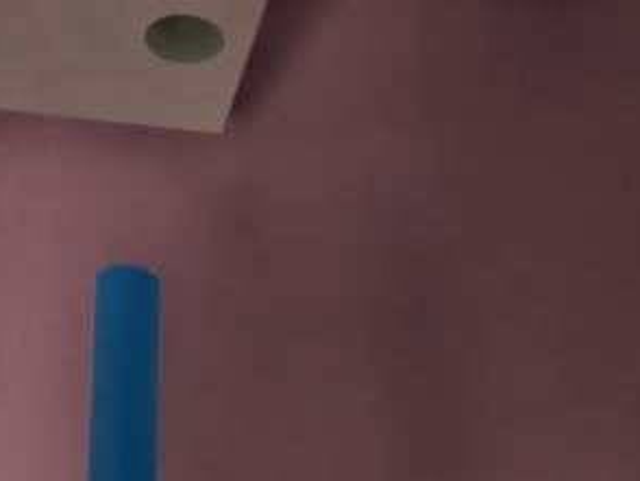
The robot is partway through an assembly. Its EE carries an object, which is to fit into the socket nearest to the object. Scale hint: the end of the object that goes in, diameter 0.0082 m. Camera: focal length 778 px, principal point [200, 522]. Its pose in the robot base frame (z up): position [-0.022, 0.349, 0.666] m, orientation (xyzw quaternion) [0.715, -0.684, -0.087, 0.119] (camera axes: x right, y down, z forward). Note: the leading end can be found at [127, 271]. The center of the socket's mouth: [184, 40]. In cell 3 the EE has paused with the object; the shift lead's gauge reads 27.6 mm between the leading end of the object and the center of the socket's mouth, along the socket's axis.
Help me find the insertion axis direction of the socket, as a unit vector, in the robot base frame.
[0.96, 0.00, -0.28]
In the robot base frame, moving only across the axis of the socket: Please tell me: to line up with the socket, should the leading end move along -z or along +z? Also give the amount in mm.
-z, 0.5 mm
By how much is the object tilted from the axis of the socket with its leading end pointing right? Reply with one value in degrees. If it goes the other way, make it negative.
0
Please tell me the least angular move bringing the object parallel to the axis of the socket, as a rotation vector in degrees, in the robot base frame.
[0, 4, 0]
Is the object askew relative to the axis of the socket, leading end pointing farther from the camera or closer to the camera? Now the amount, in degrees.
closer, 4°
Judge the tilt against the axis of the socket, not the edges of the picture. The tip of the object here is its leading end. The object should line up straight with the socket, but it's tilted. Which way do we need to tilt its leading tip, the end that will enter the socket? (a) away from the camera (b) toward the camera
a
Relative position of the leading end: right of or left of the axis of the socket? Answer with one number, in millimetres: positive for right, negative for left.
-5.6
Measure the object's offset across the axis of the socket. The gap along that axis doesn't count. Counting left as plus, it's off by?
5.6 mm
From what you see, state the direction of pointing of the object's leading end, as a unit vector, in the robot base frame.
[0.98, 0.01, -0.22]
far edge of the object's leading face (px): [128, 279]
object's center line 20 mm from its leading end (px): [123, 443]
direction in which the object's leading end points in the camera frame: [0.03, -1.00, -0.07]
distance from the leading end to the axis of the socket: 5.6 mm
